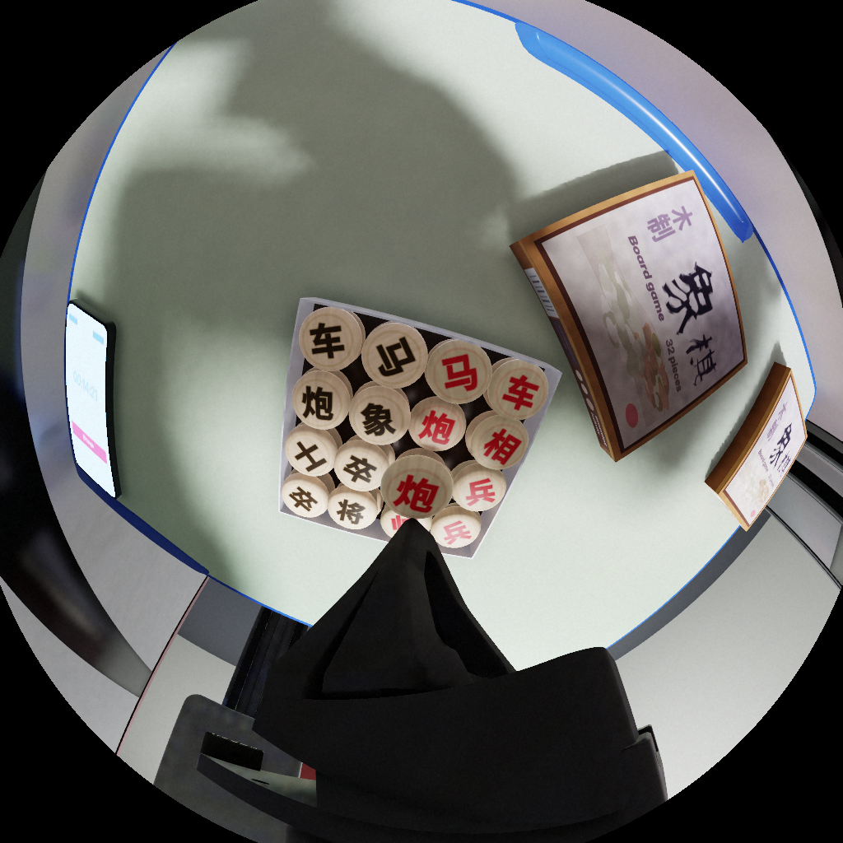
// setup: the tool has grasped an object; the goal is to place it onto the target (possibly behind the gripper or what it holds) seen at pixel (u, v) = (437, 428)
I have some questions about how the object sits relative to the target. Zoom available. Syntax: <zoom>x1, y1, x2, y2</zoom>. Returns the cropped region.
<zoom>320, 380, 490, 550</zoom>
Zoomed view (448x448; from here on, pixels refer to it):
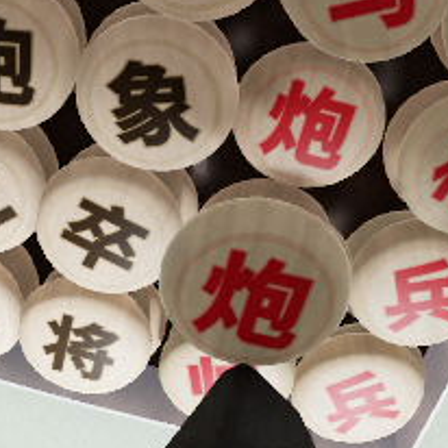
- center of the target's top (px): (309, 126)
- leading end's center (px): (256, 268)
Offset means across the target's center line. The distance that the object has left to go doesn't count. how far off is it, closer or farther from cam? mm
farther, 9.1 mm
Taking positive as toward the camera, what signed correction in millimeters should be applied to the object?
+9.1 mm
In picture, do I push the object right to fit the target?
Yes
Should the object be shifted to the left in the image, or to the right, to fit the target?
It should be shifted to the right.
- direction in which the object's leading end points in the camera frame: [0.02, -0.39, 0.92]
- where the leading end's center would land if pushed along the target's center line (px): (261, 173)
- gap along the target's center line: 29.6 mm
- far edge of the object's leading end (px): (257, 337)
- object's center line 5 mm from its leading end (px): (255, 289)
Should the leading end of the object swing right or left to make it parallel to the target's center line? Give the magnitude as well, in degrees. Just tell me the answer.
0°
